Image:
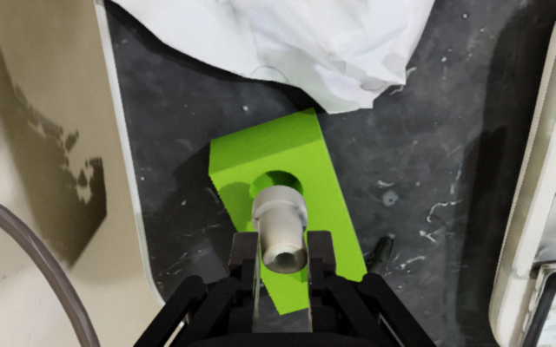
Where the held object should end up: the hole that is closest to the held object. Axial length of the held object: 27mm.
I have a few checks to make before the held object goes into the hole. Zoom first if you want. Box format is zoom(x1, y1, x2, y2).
zoom(160, 90, 390, 320)
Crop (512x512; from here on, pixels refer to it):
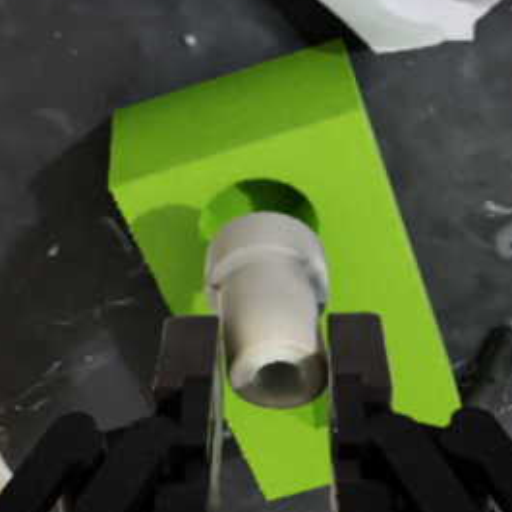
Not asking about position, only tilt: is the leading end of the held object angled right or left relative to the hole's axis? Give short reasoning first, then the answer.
Leading end at [265, 259]
20 mm back along its center line: [264, 341]
If it were straight, that would be at [274, 339]
The difference has a component of 10.0 px left
At about 6.5 px/mm, that's 10.0 / 6.5 = 1.5 mm
Its tail end leans asin(1.5 / 20) = 4° that way, so its leading end points right
=> Right
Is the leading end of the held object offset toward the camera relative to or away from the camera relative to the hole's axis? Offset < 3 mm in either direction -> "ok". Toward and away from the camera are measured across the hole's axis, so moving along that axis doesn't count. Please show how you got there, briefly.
Leading end at [265, 259], hole at [258, 229]
Gap along the axis ≈ 20.8 mm
Pushed straight in, it lands at [258, 188]
Its miss has a component of 40.8 px toward the camera
Scale that way ≈ 4.4 px/mm
Offset = 40.8 / 4.4 = 9.3 mm
=> Toward
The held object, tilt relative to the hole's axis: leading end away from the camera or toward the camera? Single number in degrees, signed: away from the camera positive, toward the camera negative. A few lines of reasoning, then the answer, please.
If it were straight, the held object would be seen about 38° from end-on
It's seen about 39° from end-on
Its tail end leans 39 - 38 = 1° away from the camera, so its leading end points toward the camera
=> -1
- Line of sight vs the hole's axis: 37°
